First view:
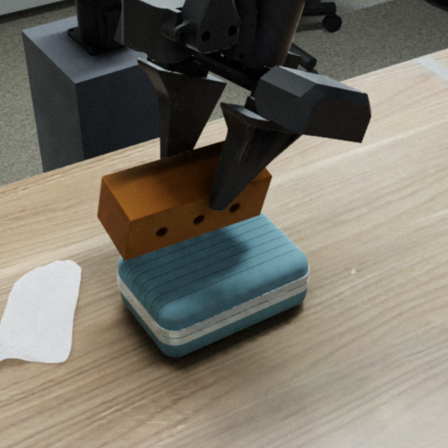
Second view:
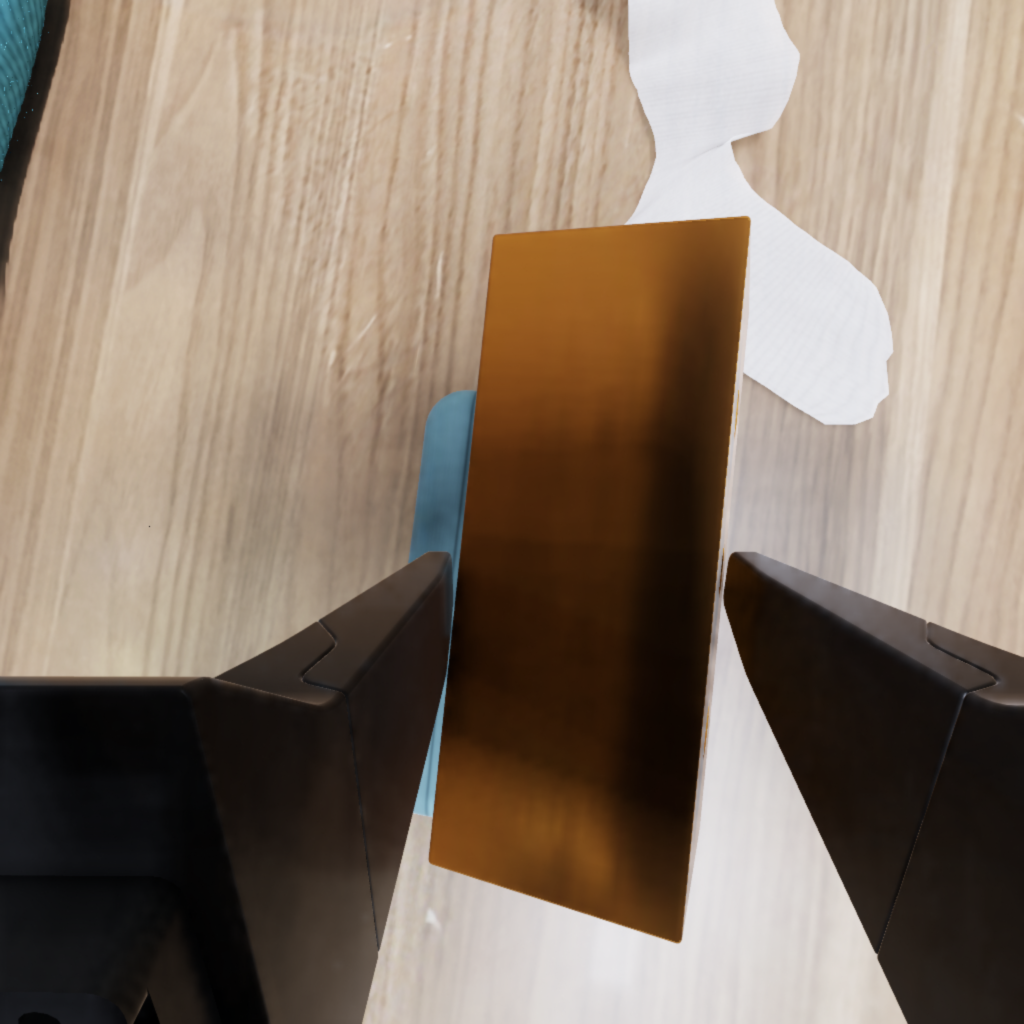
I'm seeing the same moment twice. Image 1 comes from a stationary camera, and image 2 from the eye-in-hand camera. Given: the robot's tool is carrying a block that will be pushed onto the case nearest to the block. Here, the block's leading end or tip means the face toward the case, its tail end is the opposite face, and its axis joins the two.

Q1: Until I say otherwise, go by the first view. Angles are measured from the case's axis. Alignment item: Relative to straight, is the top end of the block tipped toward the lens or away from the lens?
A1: The top end is tipped 11° toward the lens.

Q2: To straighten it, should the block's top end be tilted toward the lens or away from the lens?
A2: Away from the lens, 11 degrees.

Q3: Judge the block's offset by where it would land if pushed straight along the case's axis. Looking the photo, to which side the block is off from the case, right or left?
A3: Left

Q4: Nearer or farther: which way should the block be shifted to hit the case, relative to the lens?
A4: Nearer

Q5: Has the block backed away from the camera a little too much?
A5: Yes

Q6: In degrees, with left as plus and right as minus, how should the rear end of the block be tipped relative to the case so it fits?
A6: +10°

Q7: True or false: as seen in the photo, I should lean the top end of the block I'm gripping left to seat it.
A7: True
